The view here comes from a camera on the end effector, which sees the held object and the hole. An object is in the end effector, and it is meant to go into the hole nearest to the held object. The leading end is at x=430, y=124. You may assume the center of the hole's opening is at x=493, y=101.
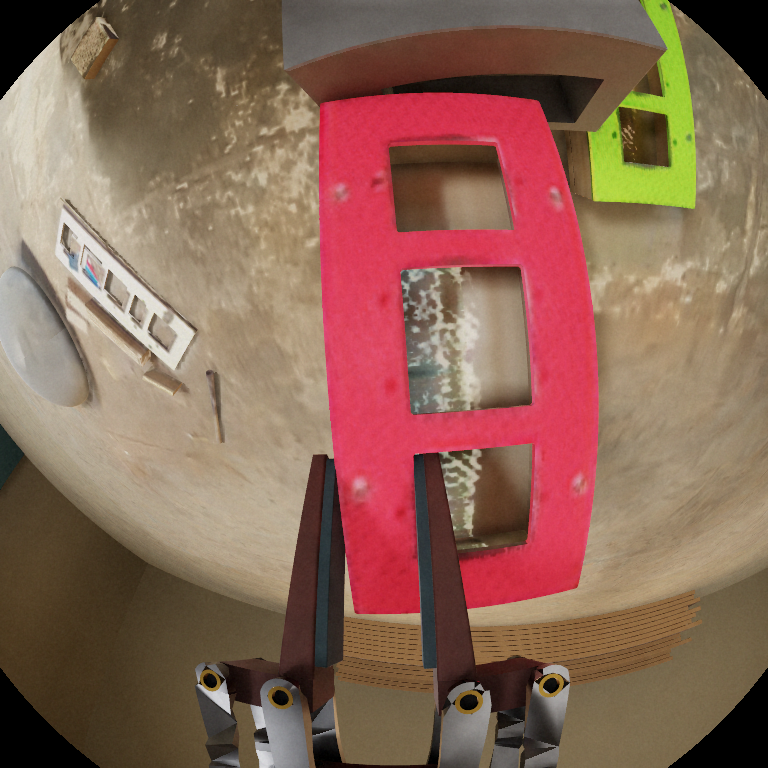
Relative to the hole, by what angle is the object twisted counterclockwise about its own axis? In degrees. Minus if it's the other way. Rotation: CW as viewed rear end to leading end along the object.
-11
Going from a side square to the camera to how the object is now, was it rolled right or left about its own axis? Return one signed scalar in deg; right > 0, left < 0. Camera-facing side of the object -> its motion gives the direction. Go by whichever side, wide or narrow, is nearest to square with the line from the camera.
10
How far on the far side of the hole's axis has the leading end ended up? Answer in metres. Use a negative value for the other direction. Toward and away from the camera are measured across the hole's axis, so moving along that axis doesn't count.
0.001
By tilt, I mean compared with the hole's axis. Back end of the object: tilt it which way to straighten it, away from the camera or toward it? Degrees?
Away from the camera, 12°
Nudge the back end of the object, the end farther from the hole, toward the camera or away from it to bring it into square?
Away from it
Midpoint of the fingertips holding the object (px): x=377, y=475
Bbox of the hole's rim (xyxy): [380, 79, 604, 134]
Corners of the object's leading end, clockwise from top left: x=320, y=103, x=538, y=100, x=512, y=153, x=339, y=159
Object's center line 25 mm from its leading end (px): x=438, y=171
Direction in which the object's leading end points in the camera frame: [-0.07, -1.00, -0.05]
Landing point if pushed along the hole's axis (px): x=427, y=112
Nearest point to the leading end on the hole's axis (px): x=497, y=114
